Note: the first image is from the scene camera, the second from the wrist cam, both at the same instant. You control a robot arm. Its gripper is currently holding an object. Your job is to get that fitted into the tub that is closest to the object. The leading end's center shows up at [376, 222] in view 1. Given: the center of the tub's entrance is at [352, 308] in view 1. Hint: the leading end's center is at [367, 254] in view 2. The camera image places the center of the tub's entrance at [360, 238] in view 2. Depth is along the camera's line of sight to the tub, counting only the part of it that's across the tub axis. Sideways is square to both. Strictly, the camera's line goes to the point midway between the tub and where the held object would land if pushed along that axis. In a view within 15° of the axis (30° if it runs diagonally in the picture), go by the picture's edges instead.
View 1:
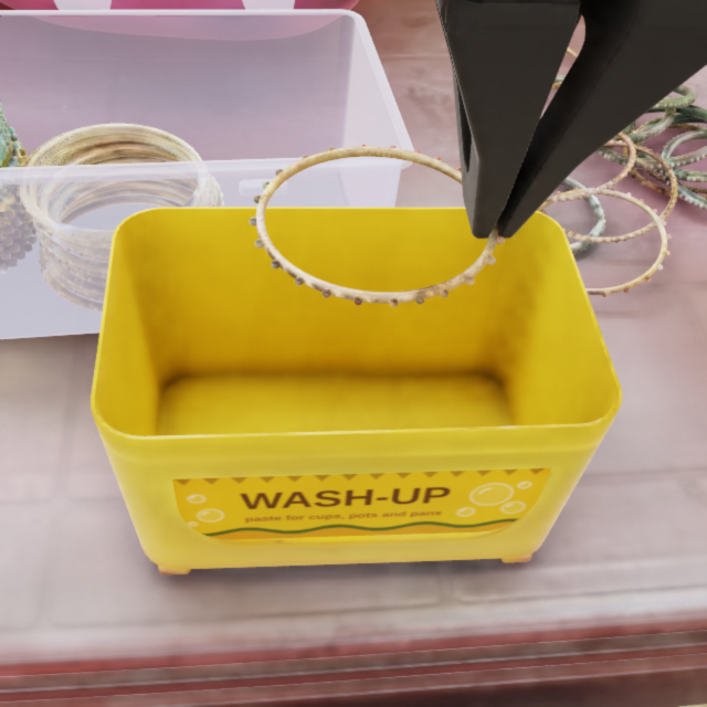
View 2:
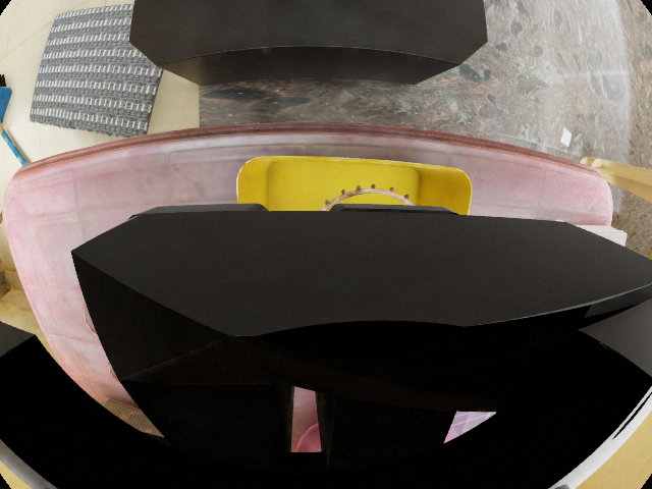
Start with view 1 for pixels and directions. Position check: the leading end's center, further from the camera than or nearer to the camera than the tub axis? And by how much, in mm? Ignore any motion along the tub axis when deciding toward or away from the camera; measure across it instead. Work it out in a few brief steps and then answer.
View 1: leading end at [376, 222], tub at [352, 308]
View 2: leading end at [367, 254], tub at [360, 238]
Let g be the gap along the axis, d the offset away from view 1's camera, and s the offset to the right in view 1
s ≈ 4.3 mm
In view 1 it looks 20.0 mm out along the axis: 0.71 g + 0.7 d - 0.01 s = 20.0
In view 2 it looks -0.6 mm across the axis (right is positive): -0.64 d - 0.77 s = -0.6
Solving: g = 32.4 mm, d = -4.2 mm
Answer: 4.2 mm nearer

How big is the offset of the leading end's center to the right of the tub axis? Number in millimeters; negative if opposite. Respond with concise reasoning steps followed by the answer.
Leading end at [376, 222], tub at [352, 308]
Gap along the axis ≈ 32.4 mm
Pushed straight in, it lands at [367, 322]
Its miss has a component of 16.9 px to the right
Scale that way ≈ 3.9 px/mm
Offset = 16.9 / 3.9 = 4.3 mm
Answer: 4.3

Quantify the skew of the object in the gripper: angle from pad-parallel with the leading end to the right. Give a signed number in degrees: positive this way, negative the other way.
0

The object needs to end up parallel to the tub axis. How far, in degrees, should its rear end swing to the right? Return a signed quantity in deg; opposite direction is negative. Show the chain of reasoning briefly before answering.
Leading end at [376, 222]
10 mm back along its center line: [379, 186]
If it were straight, that would be at [380, 187]
The difference has a component of 0.3 px to the left
At about 4.53 px/mm, that's 0.3 / 4.53 = 0.1 mm
Its rear end leans asin(0.1 / 10) = 1° that way, so its leading end points to the right
Answer: 1
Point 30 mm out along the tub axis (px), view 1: [358, 217]
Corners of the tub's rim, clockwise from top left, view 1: [122, 211], [552, 209], [627, 425], [87, 440]
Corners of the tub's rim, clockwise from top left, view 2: [239, 158], [473, 173], [447, 299], [247, 302]
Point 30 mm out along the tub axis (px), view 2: [373, 262]
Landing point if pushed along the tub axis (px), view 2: [354, 229]
